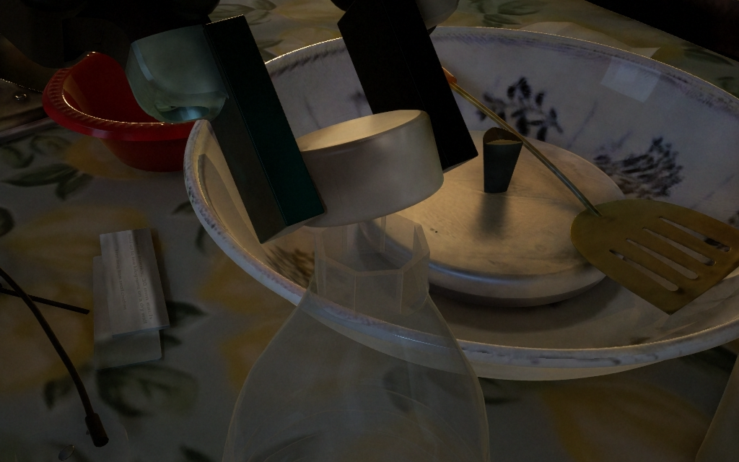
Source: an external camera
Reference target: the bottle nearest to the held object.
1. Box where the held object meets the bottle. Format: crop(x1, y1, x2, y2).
crop(240, 40, 520, 320)
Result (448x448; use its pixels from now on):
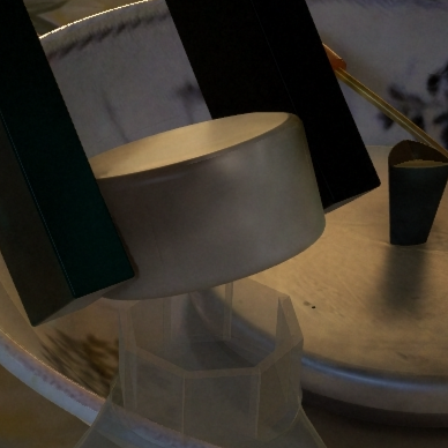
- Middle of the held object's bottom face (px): (208, 260)
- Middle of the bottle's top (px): (209, 321)
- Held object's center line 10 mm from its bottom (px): (185, 177)
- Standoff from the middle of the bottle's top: 11 mm
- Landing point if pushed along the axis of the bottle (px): (205, 334)
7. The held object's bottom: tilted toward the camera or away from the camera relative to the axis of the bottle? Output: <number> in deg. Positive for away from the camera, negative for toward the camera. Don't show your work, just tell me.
-19
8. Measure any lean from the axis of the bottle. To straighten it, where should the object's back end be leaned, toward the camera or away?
It should be leaned toward the camera.
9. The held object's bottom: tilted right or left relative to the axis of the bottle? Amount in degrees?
Right, 17°
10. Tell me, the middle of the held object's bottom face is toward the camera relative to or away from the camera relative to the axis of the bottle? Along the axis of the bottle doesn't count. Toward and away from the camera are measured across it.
Toward
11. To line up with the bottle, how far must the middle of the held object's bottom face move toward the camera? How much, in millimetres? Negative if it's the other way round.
-3
